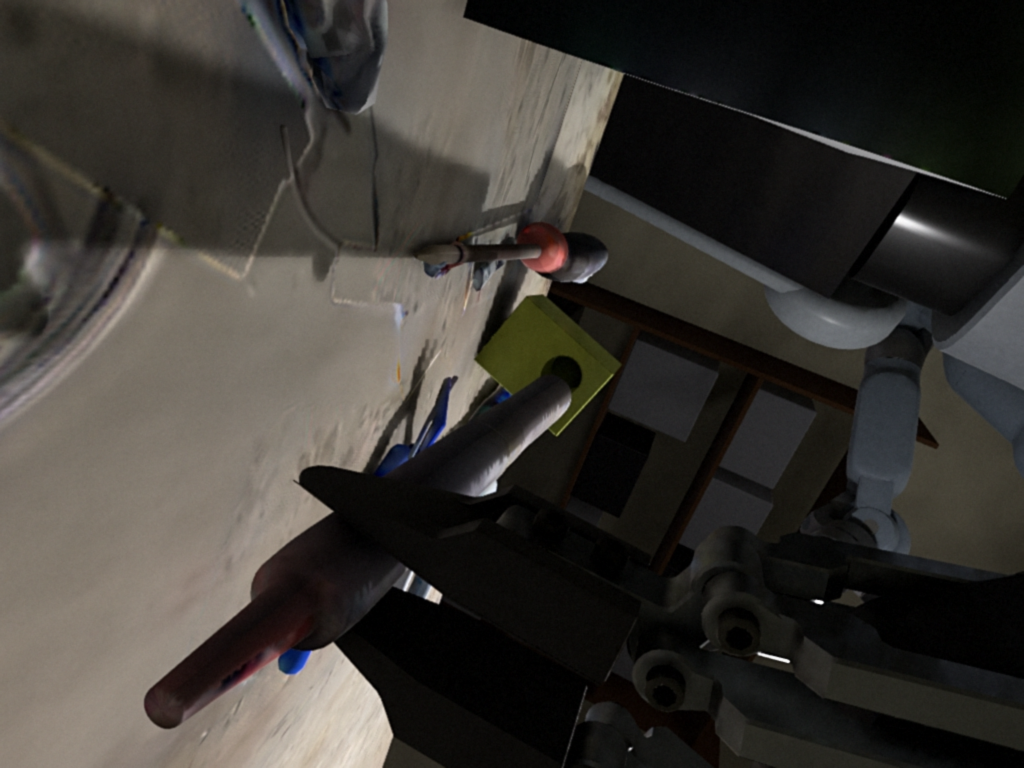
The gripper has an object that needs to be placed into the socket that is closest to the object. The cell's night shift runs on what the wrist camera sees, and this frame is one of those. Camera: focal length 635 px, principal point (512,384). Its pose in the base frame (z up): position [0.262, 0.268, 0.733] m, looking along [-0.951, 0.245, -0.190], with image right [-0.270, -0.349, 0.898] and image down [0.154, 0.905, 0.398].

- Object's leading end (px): (549,396)
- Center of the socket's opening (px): (560,376)
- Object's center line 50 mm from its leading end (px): (515,424)
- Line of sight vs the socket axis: 14°
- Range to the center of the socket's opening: 30.1 cm
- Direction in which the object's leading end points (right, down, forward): [0.28, -0.17, 0.95]
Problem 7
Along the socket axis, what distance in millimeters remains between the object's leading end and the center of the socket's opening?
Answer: Unclear from nearly end-on: roughly 31 to 63 mm. A look from the side would help.
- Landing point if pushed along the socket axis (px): (570,378)
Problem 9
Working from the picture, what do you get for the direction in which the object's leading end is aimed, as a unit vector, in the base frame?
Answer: [-1.00, -0.02, 0.00]
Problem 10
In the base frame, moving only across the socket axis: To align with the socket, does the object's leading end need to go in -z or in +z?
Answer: -z
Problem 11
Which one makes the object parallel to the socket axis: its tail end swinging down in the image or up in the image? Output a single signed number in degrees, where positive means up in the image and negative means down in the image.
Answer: 1
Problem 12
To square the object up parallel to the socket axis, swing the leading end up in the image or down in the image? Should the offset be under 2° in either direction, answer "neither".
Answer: neither
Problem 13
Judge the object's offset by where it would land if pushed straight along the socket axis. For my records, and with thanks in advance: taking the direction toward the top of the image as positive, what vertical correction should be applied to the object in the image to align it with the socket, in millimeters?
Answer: +1 mm
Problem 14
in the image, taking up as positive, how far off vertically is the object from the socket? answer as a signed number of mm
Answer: -1 mm
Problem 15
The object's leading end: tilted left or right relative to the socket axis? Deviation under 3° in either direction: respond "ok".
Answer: ok
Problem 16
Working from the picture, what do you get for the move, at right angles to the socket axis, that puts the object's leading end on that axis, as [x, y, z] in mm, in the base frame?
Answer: [0.0, 0.6, -4.9]
